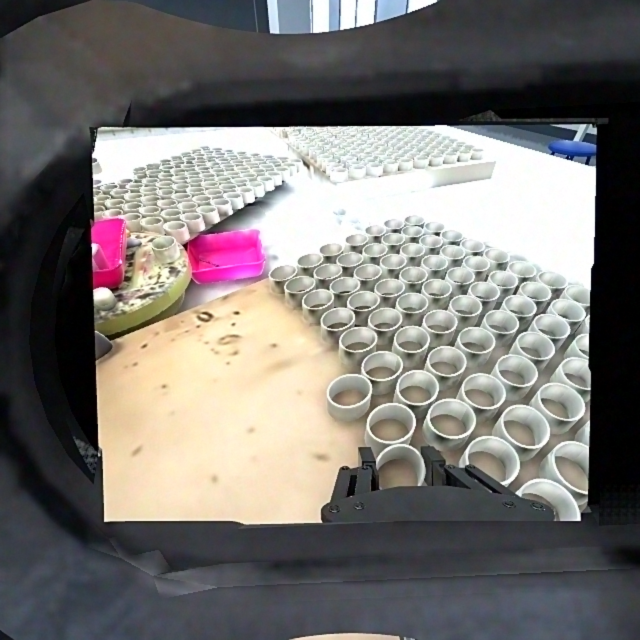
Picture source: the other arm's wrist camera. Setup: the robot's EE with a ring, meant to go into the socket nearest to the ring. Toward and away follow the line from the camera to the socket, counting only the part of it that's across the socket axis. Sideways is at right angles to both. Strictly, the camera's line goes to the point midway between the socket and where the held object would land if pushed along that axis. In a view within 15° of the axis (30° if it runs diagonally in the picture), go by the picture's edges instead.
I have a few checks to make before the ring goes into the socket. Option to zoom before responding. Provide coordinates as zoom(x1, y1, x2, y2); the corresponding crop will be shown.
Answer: zoom(50, 130, 150, 230)
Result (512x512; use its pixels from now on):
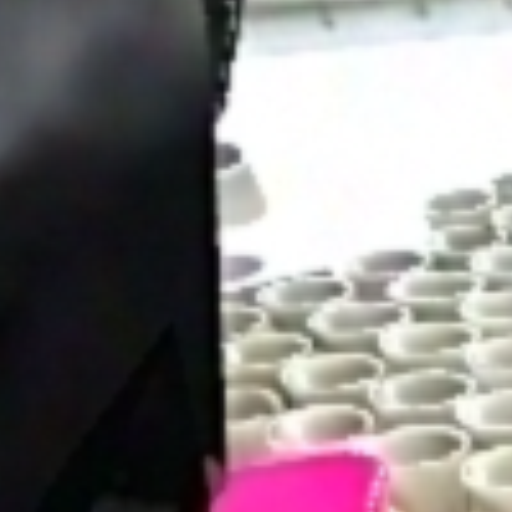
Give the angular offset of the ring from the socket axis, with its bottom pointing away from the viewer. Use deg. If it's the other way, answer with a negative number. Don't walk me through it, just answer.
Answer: 7.5
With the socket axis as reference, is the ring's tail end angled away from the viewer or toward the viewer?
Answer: Toward
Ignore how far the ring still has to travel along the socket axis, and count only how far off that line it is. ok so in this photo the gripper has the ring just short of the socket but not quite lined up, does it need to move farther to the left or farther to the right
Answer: farther to the left
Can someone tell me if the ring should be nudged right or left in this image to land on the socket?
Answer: It should be nudged left.
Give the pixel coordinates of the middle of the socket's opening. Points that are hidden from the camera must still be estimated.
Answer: (217, 269)
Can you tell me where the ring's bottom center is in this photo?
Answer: (224, 209)
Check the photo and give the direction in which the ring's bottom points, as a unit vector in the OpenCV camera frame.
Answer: [-0.06, 0.67, 0.74]
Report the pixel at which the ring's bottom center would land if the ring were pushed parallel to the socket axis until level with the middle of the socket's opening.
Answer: (250, 267)
